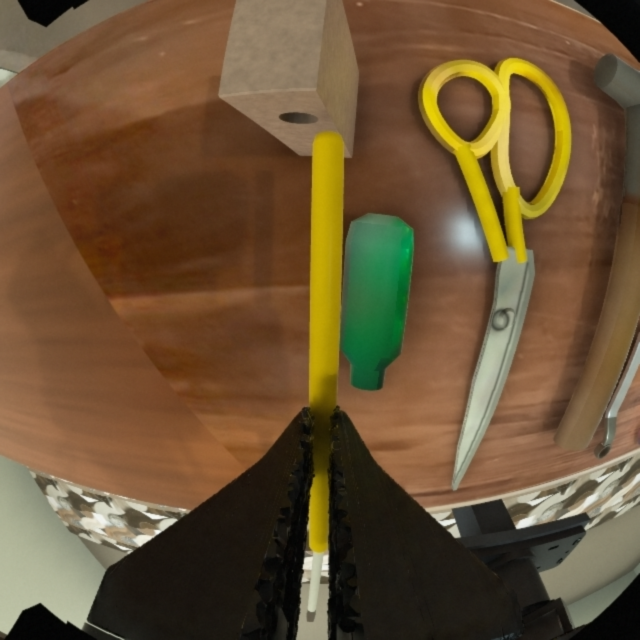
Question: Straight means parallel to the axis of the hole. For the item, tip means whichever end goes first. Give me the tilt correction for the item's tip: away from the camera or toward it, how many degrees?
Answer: Toward the camera, 4°

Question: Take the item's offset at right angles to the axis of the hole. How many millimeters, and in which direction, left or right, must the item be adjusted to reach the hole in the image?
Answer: 8 mm, left

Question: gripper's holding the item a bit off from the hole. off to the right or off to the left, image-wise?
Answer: to the right

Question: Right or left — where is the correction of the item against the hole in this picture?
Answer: Left

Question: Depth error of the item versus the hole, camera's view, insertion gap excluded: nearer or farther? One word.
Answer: nearer

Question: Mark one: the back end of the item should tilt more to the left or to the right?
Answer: left

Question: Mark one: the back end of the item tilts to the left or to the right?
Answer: right

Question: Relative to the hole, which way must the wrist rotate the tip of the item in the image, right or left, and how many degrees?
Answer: Right, 3 degrees
